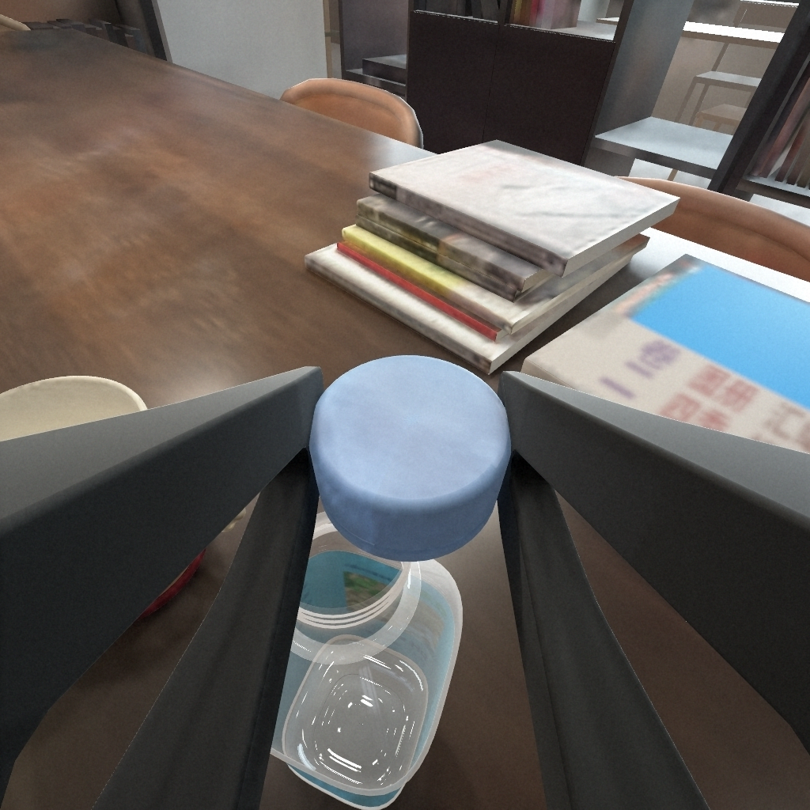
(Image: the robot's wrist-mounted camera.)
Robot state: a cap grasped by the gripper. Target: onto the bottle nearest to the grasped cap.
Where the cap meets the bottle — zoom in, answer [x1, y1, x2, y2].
[90, 290, 590, 790]
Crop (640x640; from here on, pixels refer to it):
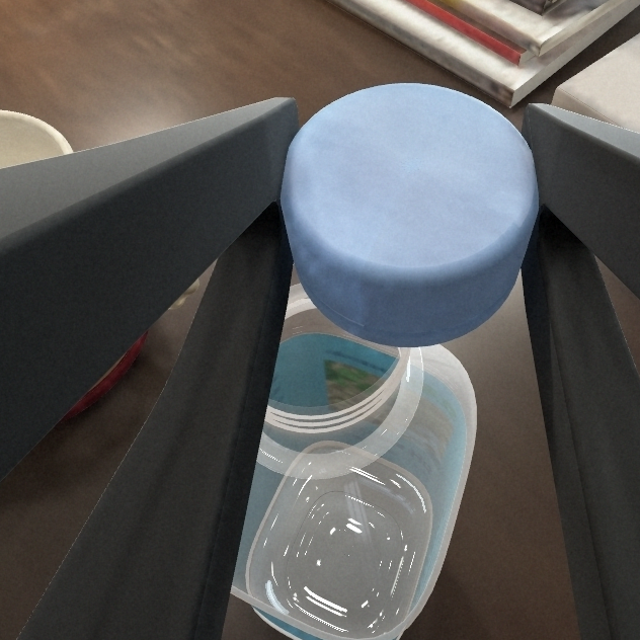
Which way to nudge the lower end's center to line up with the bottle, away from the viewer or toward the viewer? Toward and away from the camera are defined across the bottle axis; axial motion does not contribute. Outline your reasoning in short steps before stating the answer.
Lower end at (407, 239), bottle at (318, 316)
Gap along the axis ≈ 10.3 mm
Pushed straight on, it lands at (403, 280)
Its miss has a component of 34.7 px away from the viewer
Scale that way ≈ 6.19 px/mm
Offset = 34.7 / 6.19 = 5.6 mm
=> toward
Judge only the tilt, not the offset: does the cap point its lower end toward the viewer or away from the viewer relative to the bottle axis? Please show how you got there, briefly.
If it were straight, the cap would be seen about 36° from end-on
It's seen about 33° from end-on
Its top leans 36 - 33 = 3° toward the viewer, so its lower end points away from the viewer
=> away
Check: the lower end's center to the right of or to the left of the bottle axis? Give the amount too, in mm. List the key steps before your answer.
Lower end at (407, 239), bottle at (318, 316)
Gap along the axis ≈ 10.3 mm
Pushed straight on, it lands at (403, 280)
Its miss has a component of 85.6 px to the right
Scale that way ≈ 6.94 px/mm
Offset = 85.6 / 6.94 = 12.3 mm
=> right, 12.3 mm
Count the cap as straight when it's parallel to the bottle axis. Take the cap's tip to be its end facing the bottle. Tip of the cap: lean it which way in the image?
Left
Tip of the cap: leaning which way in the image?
Right
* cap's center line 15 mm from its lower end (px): (410, 169)
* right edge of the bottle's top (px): (414, 314)
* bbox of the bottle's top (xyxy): [218, 238, 412, 415]
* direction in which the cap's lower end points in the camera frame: [-0.02, 0.66, 0.75]
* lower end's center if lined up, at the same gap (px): (313, 276)
